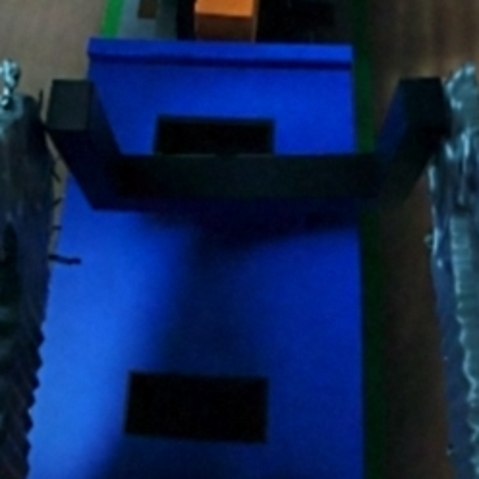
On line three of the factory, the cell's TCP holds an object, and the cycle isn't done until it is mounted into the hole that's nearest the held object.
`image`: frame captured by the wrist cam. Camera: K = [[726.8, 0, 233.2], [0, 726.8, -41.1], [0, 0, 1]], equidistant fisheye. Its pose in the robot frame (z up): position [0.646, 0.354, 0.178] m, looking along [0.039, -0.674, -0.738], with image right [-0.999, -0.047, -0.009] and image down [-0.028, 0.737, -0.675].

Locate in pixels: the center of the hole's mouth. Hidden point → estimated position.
(213, 142)
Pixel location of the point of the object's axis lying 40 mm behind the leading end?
(246, 115)
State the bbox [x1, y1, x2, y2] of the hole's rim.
[156, 119, 269, 167]
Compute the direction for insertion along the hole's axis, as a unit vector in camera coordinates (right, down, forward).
[0.01, 0.68, 0.74]
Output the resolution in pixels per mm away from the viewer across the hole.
4.4
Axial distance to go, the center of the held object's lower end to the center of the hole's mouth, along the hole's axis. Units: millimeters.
2 mm
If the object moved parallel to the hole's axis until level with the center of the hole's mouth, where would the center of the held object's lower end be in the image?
(247, 212)
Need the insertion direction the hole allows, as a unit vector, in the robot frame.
[0.00, 0.00, -1.00]
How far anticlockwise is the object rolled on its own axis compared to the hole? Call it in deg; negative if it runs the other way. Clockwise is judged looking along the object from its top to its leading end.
2
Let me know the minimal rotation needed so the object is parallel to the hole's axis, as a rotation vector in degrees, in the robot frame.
[4, 0, 0]
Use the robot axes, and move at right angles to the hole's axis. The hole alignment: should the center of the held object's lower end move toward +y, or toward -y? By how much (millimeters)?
-y, 15 mm
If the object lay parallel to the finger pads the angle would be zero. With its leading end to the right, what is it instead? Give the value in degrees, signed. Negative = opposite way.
1
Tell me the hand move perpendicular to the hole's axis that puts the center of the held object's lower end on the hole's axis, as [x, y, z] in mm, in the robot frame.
[7.2, -14.6, 0.0]
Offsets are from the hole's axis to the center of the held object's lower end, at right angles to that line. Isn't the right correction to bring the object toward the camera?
No
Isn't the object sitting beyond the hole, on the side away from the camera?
No
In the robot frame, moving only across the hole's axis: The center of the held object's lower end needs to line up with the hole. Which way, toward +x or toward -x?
+x
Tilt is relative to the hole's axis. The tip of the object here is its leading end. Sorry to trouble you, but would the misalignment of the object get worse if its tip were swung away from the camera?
Yes
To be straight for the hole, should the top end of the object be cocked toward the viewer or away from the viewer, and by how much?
Away from the viewer, 4°
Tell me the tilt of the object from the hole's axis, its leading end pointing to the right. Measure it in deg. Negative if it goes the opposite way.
1
